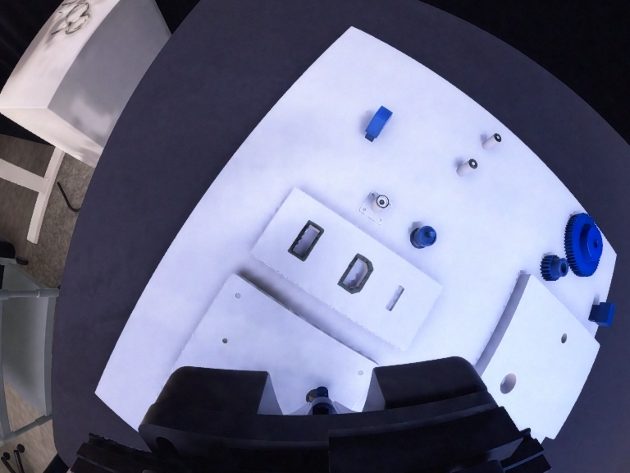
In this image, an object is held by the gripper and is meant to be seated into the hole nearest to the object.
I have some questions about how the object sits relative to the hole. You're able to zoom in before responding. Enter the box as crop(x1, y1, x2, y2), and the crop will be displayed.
crop(290, 350, 390, 450)
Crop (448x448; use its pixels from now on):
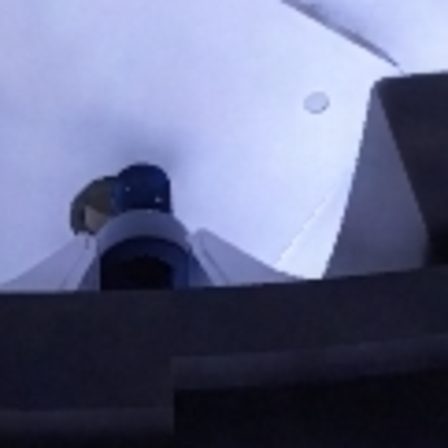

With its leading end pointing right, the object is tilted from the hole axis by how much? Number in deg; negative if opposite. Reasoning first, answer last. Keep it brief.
Leading end at [141, 186]
20 mm back along its center line: [143, 250]
If it were straight, that would be at [153, 247]
The difference has a component of 9.9 px left
At about 8.09 px/mm, that's 9.9 / 8.09 = 1.2 mm
Its tail end leans asin(1.2 / 20) = 3° that way, so its leading end points right
Final answer: 3

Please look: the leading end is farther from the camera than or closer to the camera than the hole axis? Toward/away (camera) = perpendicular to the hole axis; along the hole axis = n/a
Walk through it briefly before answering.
Leading end at [141, 186], hole at [116, 216]
Gap along the axis ≈ 0.7 mm
Pushed straight in, it lands at [141, 184]
Its miss has a component of 28.6 px closer to the camera
Scale that way ≈ 6.16 px/mm
Offset = 28.6 / 6.16 = 4.6 mm
Final answer: closer

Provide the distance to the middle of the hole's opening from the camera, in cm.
18.9 cm

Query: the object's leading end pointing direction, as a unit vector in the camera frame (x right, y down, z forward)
[0.01, 0.11, 0.99]
